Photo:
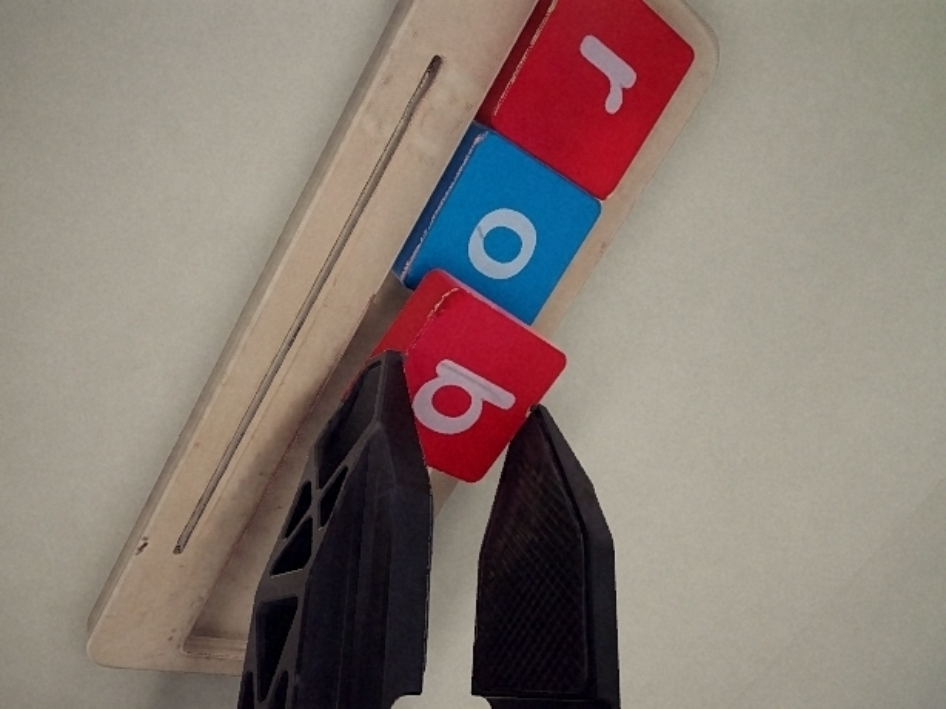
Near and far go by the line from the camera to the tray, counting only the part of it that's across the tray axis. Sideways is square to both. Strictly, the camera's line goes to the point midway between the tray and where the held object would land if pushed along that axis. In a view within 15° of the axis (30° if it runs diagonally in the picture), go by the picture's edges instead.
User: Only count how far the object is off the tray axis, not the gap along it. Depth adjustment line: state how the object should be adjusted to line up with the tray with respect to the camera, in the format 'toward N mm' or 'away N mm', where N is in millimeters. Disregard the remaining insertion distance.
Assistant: away 24.1 mm
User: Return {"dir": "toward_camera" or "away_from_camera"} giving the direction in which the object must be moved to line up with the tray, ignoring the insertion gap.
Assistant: {"dir": "away_from_camera"}
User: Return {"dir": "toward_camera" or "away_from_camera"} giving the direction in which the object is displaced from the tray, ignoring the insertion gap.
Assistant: {"dir": "toward_camera"}
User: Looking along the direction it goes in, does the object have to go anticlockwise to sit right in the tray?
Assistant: Yes
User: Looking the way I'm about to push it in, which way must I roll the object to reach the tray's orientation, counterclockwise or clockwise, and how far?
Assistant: Counterclockwise, 6°.
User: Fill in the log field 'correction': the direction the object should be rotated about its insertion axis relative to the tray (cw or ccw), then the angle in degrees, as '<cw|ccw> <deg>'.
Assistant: ccw 6
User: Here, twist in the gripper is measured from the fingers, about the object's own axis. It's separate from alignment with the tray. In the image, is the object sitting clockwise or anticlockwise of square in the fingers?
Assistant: clockwise
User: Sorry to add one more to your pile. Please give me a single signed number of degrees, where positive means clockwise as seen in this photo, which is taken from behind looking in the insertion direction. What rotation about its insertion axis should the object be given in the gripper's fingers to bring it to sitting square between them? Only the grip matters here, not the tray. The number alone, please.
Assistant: -6
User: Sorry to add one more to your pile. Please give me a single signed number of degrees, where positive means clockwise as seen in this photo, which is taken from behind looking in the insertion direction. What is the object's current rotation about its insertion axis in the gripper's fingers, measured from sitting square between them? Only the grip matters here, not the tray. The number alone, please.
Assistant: 6
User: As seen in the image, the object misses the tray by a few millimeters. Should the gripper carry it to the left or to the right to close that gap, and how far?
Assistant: To the left, 30.9 mm
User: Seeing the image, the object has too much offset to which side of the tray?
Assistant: The right
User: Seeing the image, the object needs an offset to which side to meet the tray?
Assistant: The left
